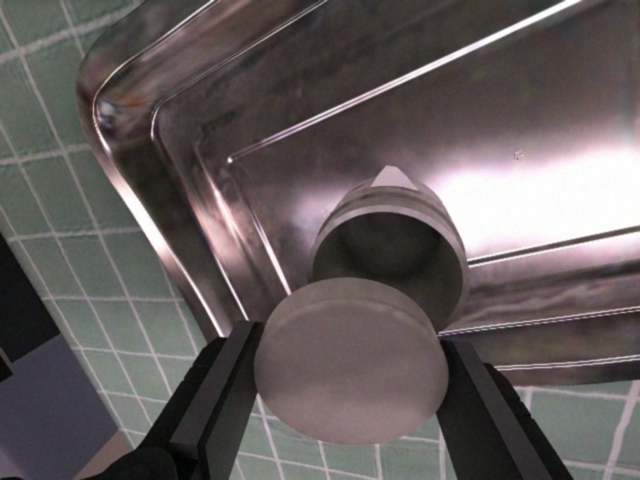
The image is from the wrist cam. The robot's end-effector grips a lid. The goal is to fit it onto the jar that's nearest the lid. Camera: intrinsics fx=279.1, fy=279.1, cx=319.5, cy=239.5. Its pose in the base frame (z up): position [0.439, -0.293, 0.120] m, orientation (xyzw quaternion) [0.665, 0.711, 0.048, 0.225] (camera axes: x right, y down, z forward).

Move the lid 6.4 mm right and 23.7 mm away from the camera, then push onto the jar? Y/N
No. That move goes the wrong way. Tilt the lid's rear end 10° left, pivoting on its leading end. Move the lid 6.4 mm right and 23.7 mm toward the camera. Then slide it straight on.
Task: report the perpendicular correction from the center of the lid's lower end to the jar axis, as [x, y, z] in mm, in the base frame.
[-23.2, 8.0, 0.0]
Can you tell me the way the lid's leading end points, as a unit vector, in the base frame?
[0.01, -0.18, -0.98]
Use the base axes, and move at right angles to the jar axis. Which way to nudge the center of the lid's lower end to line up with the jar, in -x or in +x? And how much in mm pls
-x, 23.2 mm
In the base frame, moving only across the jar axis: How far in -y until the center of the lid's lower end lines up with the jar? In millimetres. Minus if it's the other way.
-8.0
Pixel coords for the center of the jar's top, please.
(382, 282)
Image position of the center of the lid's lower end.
(347, 352)
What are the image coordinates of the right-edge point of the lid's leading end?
(433, 363)
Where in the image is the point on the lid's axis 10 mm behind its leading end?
(348, 378)
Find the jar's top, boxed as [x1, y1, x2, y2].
[307, 205, 470, 345]
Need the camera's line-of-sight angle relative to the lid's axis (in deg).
44°
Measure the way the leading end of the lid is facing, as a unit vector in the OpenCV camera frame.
[0.08, -0.37, 0.92]
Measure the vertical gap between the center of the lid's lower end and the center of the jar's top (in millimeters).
5.7 mm
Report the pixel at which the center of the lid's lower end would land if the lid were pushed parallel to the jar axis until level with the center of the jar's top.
(350, 339)
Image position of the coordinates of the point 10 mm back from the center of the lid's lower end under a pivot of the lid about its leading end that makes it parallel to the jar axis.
(341, 378)
